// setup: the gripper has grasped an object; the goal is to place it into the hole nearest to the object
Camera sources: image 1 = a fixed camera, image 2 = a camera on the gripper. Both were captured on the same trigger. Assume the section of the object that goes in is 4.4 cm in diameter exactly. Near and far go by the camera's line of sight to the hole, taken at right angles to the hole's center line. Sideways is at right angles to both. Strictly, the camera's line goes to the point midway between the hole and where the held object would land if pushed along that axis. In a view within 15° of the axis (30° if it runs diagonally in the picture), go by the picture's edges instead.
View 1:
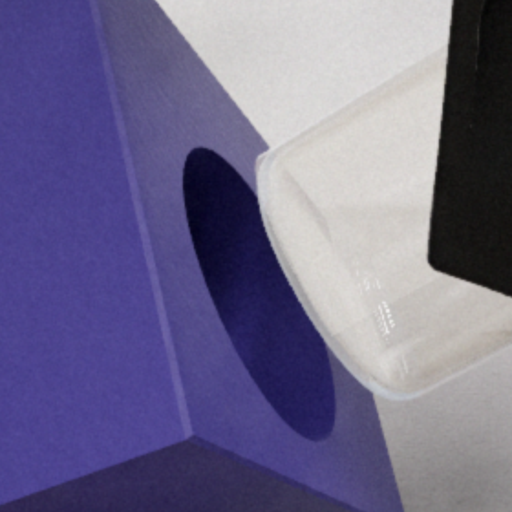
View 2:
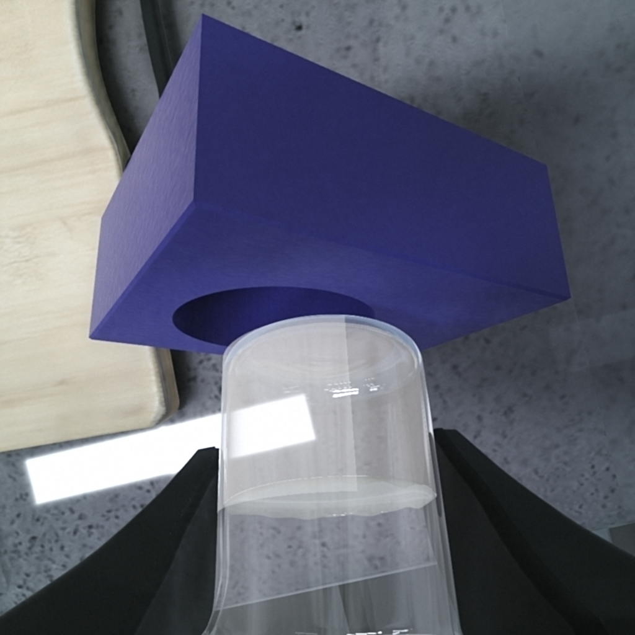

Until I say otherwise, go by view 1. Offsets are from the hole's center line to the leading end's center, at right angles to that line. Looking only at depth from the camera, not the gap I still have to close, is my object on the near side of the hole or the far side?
It's on the far side.
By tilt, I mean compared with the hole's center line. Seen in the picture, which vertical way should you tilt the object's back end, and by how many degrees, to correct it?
Down, 8°
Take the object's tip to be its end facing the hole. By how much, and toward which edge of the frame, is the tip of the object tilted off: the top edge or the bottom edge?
8° toward the bottom edge
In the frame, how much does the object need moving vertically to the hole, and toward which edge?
2 mm, toward the top edge
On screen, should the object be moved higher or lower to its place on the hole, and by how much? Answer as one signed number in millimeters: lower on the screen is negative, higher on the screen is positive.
+2 mm
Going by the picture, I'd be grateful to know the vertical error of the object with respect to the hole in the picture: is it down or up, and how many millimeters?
Down, 2 mm
